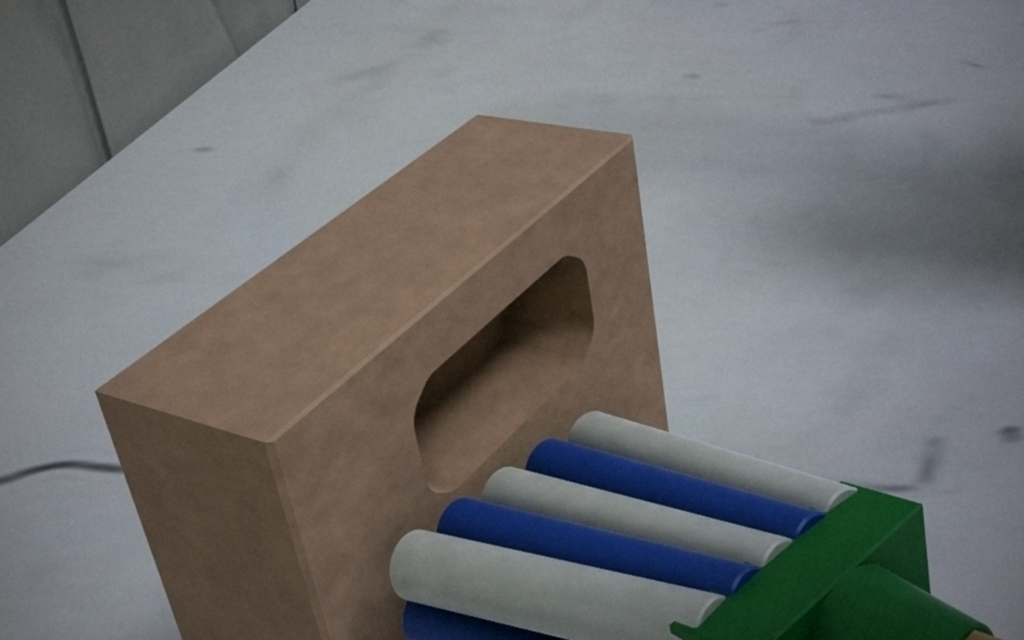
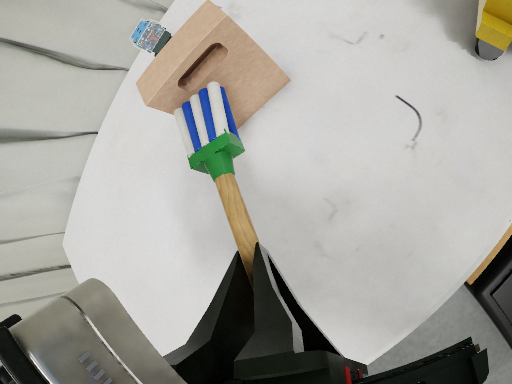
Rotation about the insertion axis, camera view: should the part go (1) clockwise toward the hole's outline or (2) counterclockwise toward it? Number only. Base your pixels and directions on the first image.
2

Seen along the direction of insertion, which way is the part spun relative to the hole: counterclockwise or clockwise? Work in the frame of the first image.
It's spun clockwise.

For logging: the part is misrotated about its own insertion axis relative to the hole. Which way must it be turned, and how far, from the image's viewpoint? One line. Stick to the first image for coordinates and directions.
counterclockwise 4 degrees

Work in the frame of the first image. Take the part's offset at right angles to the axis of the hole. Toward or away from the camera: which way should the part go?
Away from the camera

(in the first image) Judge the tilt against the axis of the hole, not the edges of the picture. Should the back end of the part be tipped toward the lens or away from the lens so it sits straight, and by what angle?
Away from the lens, 11°

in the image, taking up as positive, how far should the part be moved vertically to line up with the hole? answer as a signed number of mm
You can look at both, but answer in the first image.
+20.0 mm

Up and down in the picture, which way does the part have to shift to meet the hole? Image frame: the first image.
Up
